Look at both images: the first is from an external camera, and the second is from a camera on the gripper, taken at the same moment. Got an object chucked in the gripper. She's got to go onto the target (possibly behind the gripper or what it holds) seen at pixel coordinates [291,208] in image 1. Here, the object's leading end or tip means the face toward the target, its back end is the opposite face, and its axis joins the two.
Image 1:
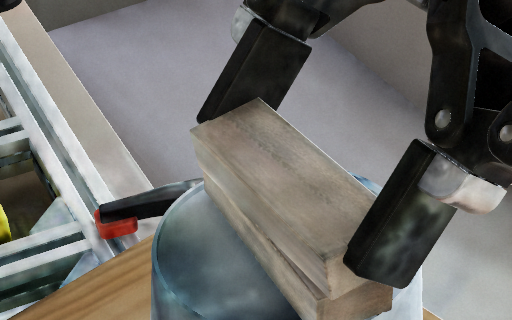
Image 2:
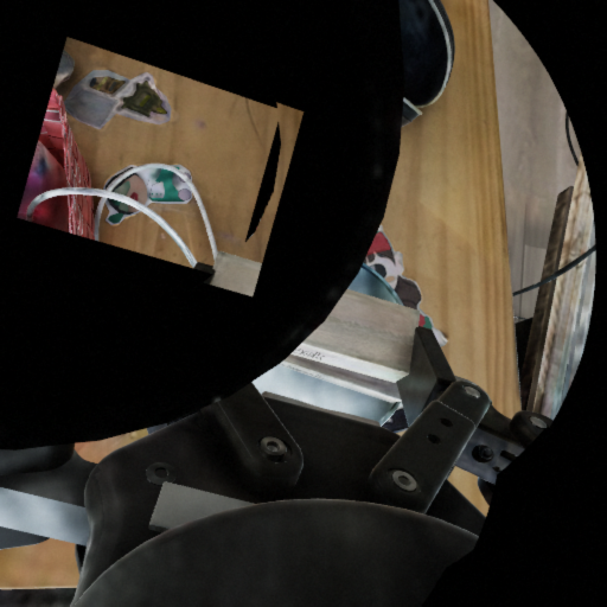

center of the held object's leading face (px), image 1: [295, 209]
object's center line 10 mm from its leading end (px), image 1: [290, 182]
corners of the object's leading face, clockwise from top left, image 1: [198, 166], [265, 133], [408, 258], [331, 302]
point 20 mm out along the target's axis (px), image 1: [291, 154]
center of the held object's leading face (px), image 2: [305, 325]
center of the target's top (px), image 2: [318, 339]
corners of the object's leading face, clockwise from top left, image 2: [215, 267], [404, 322], [395, 383], [196, 328]
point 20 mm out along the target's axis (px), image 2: [328, 330]
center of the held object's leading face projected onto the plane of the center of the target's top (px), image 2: [303, 328]
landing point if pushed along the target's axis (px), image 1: [295, 224]
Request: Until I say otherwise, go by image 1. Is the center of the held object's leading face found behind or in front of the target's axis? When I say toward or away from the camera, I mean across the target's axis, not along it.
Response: in front
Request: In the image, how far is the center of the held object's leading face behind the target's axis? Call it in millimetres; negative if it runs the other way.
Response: -7
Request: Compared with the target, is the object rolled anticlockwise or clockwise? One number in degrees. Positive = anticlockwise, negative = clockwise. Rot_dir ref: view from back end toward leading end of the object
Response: 4
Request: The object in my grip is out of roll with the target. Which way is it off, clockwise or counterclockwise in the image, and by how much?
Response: Counterclockwise, by 4°.
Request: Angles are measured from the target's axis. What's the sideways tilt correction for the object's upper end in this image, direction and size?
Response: Right, 9°
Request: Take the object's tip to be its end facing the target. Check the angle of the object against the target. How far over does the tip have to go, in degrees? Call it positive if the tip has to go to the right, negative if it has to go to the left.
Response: -9°
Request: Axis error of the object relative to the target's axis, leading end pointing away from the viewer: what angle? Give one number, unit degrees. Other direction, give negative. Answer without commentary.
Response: 2
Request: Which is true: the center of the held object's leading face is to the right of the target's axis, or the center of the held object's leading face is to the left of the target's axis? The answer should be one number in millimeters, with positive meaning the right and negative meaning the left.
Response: 1
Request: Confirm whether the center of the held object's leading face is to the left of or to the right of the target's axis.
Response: right
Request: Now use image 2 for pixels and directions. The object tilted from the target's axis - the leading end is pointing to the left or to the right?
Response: left
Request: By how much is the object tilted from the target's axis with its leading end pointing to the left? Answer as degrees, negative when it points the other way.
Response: 5
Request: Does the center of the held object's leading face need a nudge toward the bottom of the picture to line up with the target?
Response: yes
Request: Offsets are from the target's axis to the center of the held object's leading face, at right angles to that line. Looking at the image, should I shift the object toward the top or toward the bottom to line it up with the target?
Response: Shift it toward the bottom of the image.
